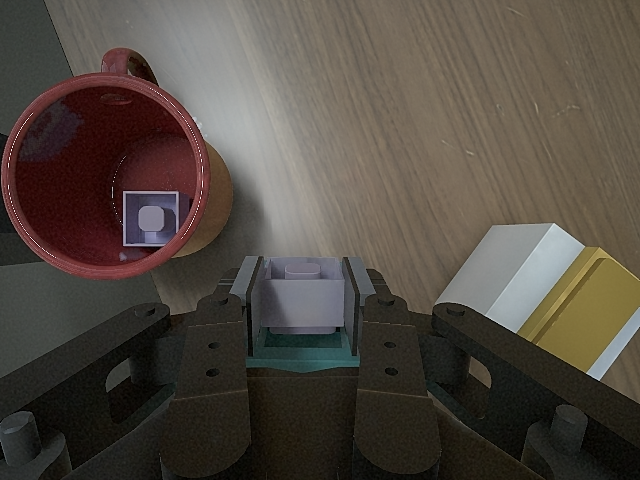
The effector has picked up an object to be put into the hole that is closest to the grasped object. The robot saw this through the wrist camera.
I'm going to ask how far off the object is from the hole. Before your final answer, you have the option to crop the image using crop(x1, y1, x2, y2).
crop(200, 200, 390, 390)
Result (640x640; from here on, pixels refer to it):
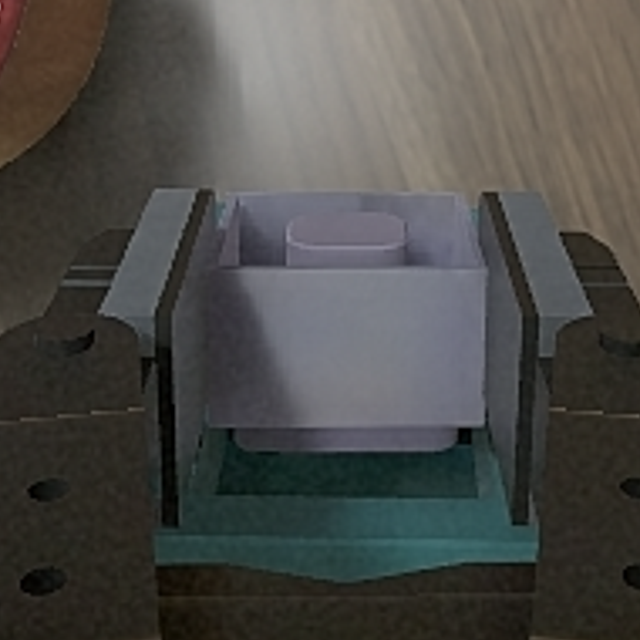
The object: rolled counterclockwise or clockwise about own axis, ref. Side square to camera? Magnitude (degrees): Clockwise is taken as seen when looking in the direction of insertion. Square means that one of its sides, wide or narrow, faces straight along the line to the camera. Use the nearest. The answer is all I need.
0°
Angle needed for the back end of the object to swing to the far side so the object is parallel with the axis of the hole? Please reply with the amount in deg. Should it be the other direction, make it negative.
-5
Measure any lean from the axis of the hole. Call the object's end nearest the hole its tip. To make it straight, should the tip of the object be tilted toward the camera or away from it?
The tip should be tilted 5° away from the camera.
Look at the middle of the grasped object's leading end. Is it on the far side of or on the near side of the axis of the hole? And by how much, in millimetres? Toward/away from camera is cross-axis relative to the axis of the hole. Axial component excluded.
0.4 mm to the near side
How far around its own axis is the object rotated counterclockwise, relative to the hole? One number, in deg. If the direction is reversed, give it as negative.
2
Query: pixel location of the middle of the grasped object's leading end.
(346, 405)
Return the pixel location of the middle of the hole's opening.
(347, 418)
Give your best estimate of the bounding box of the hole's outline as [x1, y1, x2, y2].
[188, 351, 497, 499]
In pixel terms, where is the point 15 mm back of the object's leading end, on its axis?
(347, 294)
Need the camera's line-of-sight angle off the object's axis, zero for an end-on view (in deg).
65
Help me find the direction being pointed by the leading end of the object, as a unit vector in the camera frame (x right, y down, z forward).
[-0.02, 0.97, 0.23]
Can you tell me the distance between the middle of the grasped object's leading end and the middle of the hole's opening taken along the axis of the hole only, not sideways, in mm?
2.0
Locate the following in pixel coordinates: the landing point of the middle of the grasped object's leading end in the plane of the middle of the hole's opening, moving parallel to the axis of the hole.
(346, 419)
